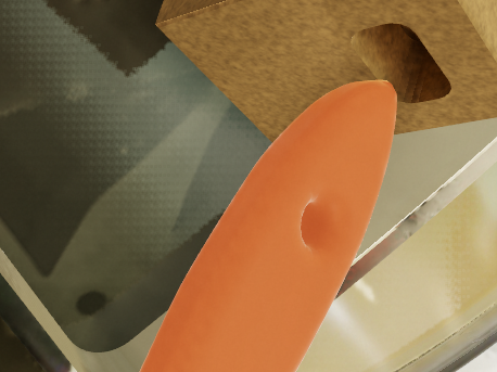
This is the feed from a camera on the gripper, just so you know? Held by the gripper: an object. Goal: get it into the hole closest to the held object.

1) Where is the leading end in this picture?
(377, 86)
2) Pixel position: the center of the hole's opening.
(401, 65)
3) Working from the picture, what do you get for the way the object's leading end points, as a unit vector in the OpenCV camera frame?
[0.49, -0.84, 0.23]
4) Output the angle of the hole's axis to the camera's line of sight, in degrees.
53.9
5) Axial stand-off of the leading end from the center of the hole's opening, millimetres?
3 mm
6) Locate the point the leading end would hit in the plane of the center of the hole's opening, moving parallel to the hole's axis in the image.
(381, 71)
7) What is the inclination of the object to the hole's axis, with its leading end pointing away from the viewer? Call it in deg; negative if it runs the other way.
2.5
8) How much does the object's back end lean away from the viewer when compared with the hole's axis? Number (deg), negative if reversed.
-2.5
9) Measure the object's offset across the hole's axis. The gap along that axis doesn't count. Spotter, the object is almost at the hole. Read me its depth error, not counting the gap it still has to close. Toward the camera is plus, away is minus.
-2 mm
